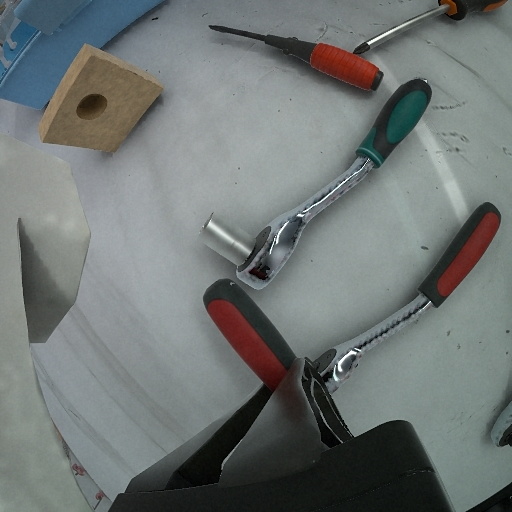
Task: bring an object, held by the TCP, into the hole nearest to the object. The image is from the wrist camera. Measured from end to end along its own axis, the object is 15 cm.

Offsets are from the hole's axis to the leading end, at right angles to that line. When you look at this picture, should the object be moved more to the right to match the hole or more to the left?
left
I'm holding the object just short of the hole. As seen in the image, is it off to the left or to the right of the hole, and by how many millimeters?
To the right, 6.8 mm
